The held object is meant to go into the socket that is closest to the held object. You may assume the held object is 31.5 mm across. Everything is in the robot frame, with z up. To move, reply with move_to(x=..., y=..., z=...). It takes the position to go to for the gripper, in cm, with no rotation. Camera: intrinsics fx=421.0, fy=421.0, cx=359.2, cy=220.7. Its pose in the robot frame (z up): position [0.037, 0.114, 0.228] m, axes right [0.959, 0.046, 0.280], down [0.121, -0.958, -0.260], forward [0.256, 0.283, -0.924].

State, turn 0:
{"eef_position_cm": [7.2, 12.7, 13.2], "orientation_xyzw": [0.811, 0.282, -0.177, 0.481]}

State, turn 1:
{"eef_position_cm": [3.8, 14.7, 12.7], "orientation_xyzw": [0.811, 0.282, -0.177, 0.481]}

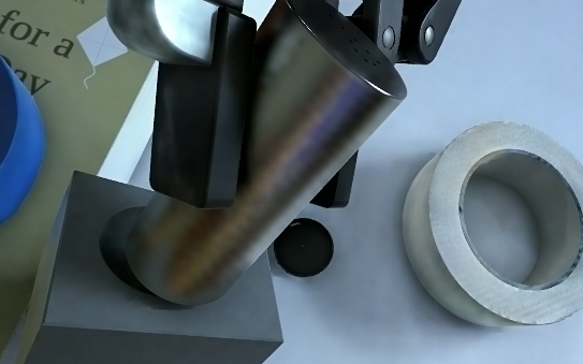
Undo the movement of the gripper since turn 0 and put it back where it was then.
move_to(x=7.2, y=12.7, z=13.2)

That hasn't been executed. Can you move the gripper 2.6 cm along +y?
move_to(x=3.8, y=17.3, z=12.7)

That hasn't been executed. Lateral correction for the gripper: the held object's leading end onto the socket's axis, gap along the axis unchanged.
move_to(x=3.3, y=15.2, z=12.6)
